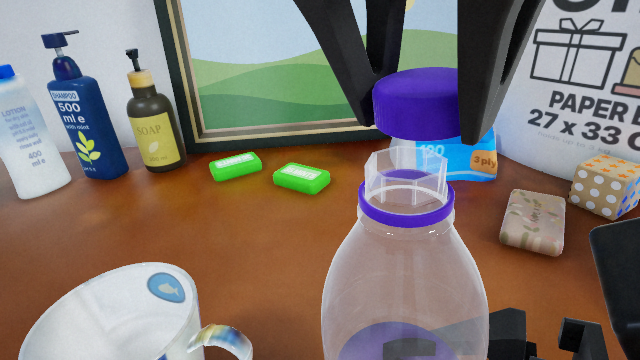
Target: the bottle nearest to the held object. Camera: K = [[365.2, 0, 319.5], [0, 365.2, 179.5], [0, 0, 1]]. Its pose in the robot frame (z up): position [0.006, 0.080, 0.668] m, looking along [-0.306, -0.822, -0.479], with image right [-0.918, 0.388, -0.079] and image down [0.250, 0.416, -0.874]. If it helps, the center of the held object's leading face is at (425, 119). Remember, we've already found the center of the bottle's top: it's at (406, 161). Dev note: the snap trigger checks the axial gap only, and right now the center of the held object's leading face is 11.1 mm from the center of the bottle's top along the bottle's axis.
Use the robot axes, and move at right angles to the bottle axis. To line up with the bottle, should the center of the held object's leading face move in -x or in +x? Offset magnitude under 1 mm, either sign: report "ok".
+x
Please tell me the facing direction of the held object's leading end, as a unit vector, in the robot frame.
[-0.07, -0.03, -1.00]
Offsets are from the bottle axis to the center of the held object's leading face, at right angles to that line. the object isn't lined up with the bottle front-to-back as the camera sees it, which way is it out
back, away from the camera
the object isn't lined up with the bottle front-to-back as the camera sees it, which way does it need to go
forward, toward the camera
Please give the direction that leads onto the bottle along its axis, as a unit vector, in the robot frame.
[0.00, 0.00, -1.00]
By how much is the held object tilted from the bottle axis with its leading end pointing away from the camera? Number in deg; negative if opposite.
4
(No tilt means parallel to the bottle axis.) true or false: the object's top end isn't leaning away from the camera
true
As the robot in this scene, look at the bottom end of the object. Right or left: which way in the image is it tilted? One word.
right
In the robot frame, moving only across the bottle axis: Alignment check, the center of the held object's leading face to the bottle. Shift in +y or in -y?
+y
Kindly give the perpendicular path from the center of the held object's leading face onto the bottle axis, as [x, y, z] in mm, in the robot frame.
[7.8, 2.3, 0.0]
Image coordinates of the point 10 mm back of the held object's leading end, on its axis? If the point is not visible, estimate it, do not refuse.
(426, 86)
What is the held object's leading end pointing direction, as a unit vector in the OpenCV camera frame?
[0.13, 0.84, 0.52]
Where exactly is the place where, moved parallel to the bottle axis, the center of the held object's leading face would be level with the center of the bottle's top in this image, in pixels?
(423, 153)
